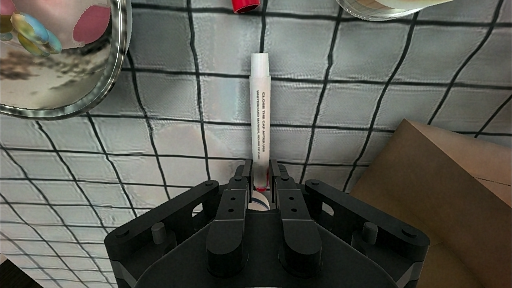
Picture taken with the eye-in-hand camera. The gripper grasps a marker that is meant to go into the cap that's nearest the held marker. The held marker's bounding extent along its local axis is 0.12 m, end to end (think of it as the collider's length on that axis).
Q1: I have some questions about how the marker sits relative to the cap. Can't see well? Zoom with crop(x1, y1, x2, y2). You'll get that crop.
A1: crop(160, 0, 310, 150)
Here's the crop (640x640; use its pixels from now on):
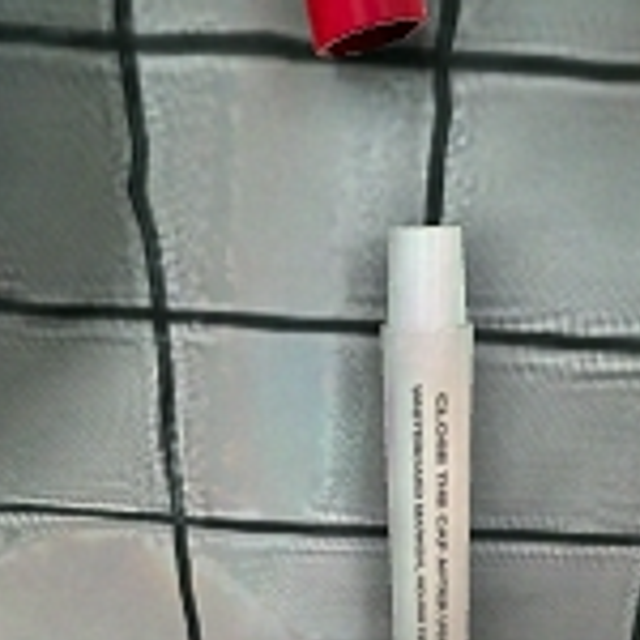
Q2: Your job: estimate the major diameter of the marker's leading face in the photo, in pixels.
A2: 72
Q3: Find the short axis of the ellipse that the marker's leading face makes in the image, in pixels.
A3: 2
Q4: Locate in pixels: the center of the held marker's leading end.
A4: (425, 226)
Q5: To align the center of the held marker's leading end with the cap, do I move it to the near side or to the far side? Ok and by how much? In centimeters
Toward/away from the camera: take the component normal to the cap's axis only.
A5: Hard to tell from this view: somewhere between 0.7 cm to the near side and 0.5 cm to the far side. A closer look or another angle would help.
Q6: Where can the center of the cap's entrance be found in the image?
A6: (371, 38)
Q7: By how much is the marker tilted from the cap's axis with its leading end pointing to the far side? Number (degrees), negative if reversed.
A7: 0
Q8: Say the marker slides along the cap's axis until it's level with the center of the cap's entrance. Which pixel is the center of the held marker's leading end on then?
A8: (387, 34)
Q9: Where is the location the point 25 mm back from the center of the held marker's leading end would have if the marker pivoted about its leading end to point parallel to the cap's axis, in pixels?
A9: (458, 388)
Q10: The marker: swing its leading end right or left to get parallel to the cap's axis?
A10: Left
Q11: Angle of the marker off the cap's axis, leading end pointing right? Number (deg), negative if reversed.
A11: 12
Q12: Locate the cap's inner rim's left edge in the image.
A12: (325, 52)
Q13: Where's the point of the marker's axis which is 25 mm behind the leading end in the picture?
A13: (427, 392)
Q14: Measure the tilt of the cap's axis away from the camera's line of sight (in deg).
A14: 81
